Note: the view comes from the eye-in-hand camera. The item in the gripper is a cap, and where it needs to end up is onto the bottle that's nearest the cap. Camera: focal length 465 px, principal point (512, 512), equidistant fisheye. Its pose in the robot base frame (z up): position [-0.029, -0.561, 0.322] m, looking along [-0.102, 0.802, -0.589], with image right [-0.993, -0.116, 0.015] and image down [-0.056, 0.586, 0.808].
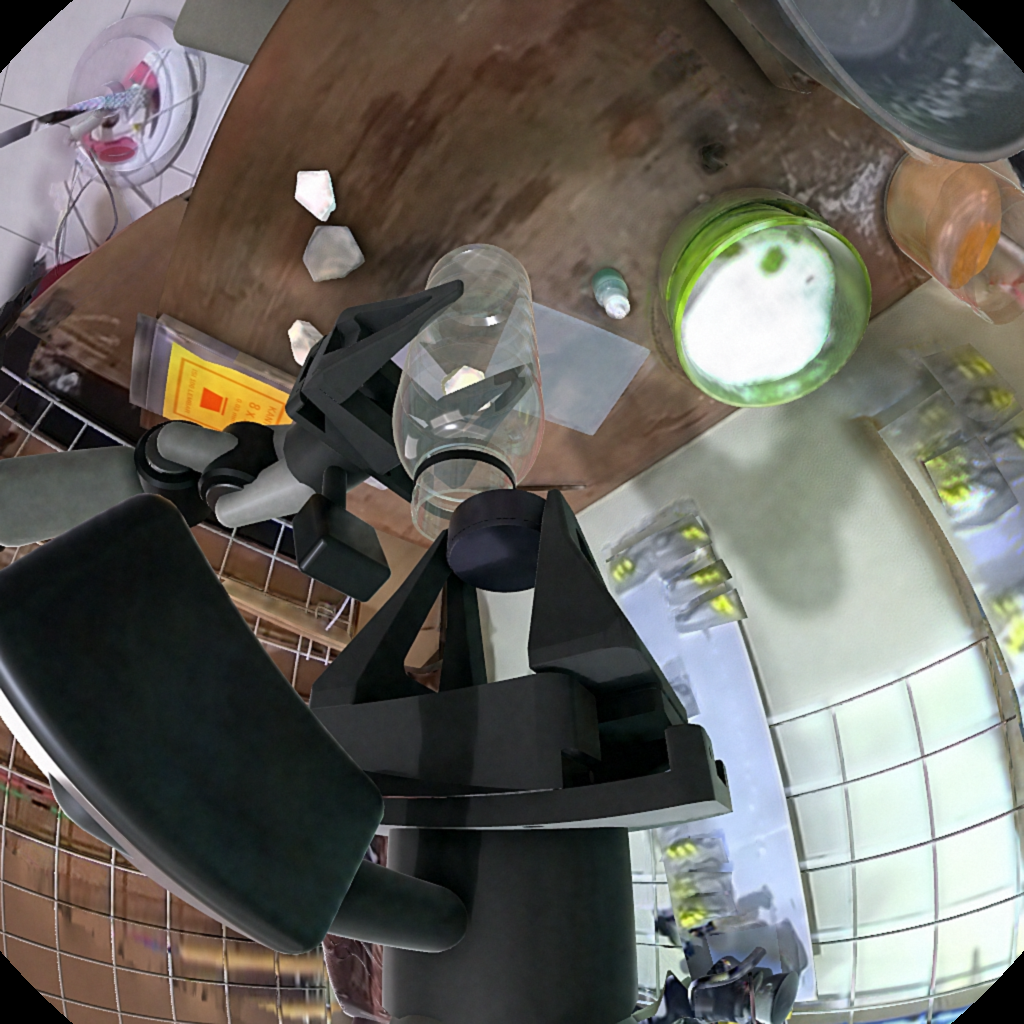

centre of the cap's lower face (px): (505, 529)
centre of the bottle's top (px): (462, 521)
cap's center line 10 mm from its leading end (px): (505, 552)
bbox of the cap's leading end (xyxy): [448, 488, 562, 563]
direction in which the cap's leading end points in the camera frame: [-0.02, -0.73, 0.68]
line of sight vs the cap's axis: 49.0 degrees
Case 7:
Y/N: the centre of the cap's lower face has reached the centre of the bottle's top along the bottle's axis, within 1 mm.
no
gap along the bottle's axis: 6.2 mm
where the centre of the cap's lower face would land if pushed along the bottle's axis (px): (505, 514)
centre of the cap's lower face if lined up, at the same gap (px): (461, 535)
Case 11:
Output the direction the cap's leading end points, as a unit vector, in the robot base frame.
[-0.01, 0.12, -0.99]
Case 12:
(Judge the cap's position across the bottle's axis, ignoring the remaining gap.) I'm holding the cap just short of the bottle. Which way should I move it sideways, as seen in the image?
Left.
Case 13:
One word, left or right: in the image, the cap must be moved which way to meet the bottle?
left
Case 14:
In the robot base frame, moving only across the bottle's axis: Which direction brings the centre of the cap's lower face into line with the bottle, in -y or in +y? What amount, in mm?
+y, 5.5 mm
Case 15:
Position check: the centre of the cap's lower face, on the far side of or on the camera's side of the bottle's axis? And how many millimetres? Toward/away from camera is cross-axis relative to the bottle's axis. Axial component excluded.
camera's side, 4.7 mm
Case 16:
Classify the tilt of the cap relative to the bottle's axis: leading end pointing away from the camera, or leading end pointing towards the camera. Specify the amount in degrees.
away, 7.1 degrees
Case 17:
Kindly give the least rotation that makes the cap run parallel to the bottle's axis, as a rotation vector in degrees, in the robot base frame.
[-7, -1, 0]
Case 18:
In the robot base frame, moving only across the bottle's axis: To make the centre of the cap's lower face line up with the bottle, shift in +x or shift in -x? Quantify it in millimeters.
+x, 14.8 mm
